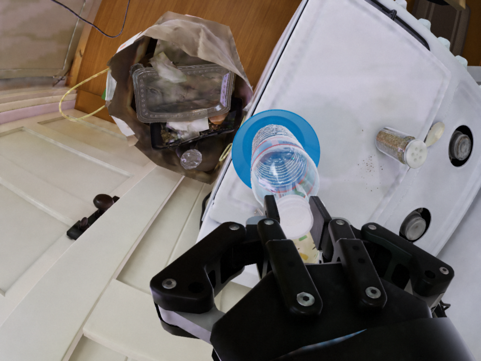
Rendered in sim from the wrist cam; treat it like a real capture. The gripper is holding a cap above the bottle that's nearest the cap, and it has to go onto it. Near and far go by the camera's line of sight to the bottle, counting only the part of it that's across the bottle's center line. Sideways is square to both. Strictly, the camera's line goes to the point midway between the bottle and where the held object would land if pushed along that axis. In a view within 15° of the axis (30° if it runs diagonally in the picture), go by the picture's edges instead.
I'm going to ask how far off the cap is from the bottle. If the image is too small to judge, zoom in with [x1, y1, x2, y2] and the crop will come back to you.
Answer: [240, 170, 340, 270]
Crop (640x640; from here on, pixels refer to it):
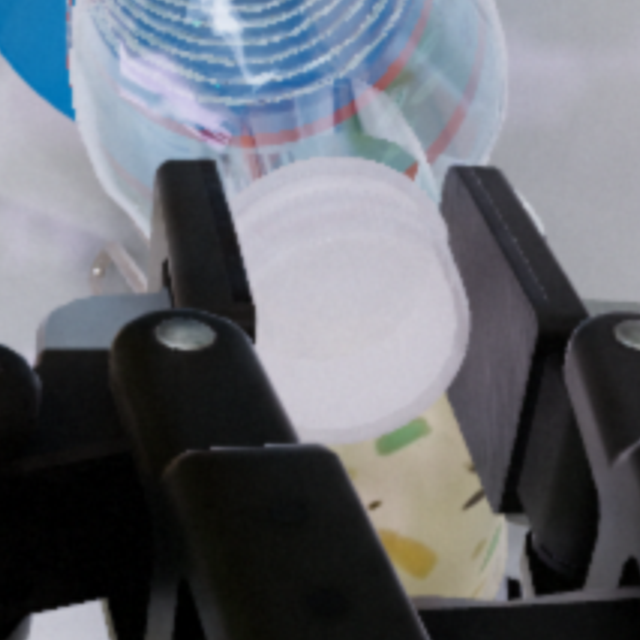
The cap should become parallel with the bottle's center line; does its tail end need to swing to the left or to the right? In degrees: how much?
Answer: Right, 1°
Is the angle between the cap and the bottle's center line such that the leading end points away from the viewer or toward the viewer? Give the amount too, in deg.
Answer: Toward, 2°
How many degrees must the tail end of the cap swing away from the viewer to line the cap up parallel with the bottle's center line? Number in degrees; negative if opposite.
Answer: -2
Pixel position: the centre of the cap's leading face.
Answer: x=325, y=271
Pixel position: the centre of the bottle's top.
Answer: x=341, y=230
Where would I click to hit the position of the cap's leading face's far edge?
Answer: x=356, y=370
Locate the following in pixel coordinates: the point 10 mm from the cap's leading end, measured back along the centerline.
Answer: x=338, y=320
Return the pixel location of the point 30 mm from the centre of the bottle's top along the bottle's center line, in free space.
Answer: x=388, y=372
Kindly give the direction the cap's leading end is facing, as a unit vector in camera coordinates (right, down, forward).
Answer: [0.04, -0.40, 0.92]
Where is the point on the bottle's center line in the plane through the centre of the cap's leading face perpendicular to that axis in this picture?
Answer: x=351, y=259
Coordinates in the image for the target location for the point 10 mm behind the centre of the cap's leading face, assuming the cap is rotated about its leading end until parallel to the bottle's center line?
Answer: x=338, y=317
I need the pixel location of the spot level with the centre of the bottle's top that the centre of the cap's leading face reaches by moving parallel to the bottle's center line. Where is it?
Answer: x=316, y=241
